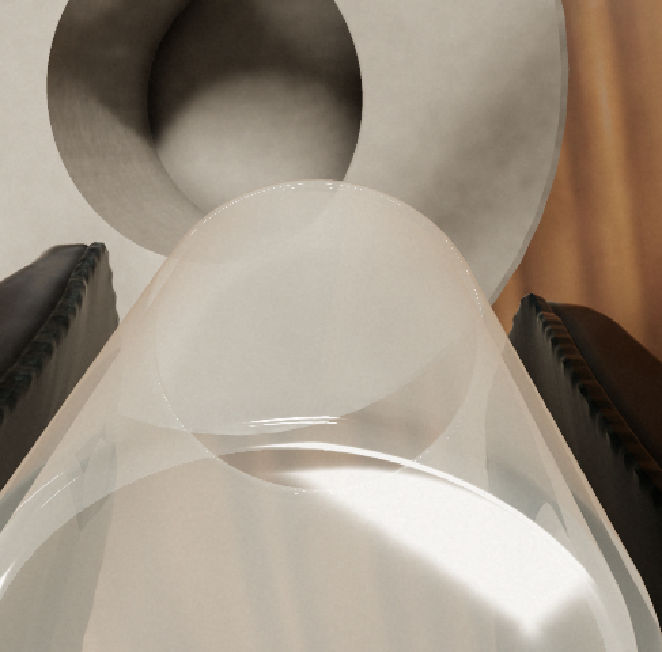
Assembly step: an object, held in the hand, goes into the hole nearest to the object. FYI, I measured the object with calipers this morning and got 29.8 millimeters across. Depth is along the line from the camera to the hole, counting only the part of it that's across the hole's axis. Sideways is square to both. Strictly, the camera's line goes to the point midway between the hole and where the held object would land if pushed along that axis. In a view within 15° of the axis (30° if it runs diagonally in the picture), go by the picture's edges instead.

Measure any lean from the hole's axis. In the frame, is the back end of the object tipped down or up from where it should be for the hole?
down
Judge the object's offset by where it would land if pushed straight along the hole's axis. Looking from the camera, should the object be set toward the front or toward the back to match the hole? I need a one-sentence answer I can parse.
It should be set toward the back.
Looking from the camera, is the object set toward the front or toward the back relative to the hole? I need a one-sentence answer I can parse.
It is set toward the front.
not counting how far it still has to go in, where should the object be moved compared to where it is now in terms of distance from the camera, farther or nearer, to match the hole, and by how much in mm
farther, 3.4 mm
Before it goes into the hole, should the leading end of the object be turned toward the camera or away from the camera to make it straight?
toward
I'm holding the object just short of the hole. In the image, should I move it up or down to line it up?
up
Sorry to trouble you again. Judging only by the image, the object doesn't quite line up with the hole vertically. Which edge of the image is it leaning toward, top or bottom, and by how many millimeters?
Bottom, 24.5 mm
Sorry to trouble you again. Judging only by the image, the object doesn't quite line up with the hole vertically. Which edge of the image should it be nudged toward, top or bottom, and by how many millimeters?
Top, 24.5 mm
